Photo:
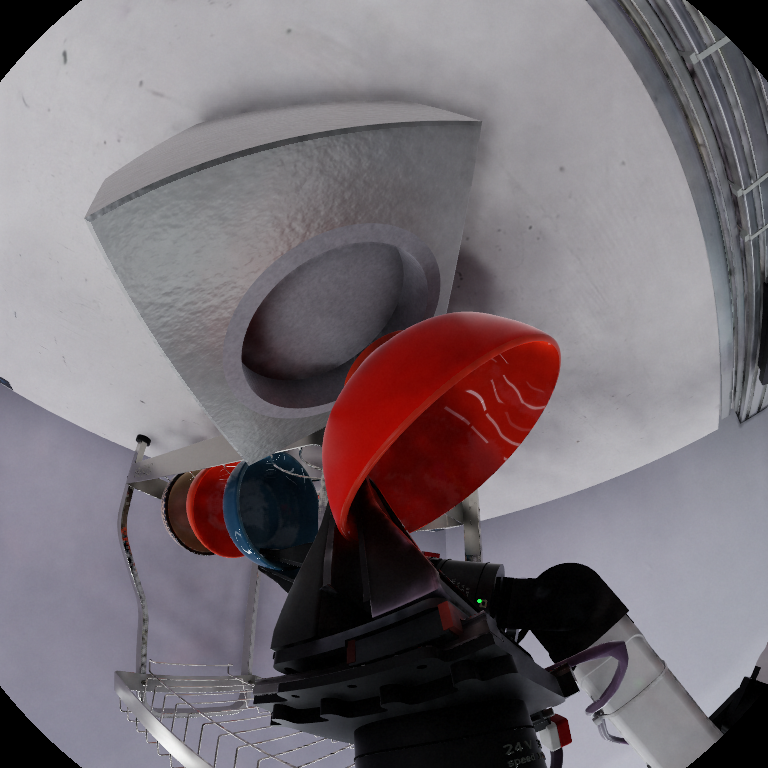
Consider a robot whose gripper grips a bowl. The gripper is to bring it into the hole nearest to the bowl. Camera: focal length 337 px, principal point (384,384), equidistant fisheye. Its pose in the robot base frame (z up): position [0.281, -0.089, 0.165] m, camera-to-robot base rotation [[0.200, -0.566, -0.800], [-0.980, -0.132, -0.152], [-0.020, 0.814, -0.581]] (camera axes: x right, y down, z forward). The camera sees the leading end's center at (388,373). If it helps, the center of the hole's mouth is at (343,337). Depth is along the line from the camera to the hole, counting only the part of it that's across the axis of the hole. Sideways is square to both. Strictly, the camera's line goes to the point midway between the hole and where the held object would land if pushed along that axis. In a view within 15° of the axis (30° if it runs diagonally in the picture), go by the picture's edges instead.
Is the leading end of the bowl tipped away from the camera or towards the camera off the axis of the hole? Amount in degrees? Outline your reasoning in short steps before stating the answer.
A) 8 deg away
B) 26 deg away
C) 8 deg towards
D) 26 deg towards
Leading end at (388,373)
50 mm back along its center line: (455,444)
If it were straight, that would be at (451,453)
The difference has a component of 3.5 px towards the camera
At about 0.5 px/mm, that's 3.5 / 0.5 = 7.0 mm
Its back end leans asin(7.0 / 50) = 8° that way, so its leading end points away from the camera
So: A

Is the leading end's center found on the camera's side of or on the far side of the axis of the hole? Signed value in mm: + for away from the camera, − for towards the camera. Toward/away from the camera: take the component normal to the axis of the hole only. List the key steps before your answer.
Leading end at (388,373), hole at (343,337)
Gap along the axis ≈ 7.7 mm
Pushed straight in, it lands at (379,362)
Its miss has a component of 41.6 px away from the camera
Scale that way ≈ 1.25 px/mm
Offset = 41.6 / 1.25 = 33.3 mm
So: +33.3

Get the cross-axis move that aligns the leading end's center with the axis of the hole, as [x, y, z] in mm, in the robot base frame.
[25.3, 19.8, 10.3]

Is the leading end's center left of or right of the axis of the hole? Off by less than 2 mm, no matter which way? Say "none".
right

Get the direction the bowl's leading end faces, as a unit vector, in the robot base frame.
[-0.24, 0.52, -0.82]
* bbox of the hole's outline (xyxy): [241, 241, 427, 408]
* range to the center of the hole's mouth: 14.0 cm
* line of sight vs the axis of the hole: 51 deg
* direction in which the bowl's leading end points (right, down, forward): [-0.54, -0.60, 0.59]
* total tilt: 9 deg
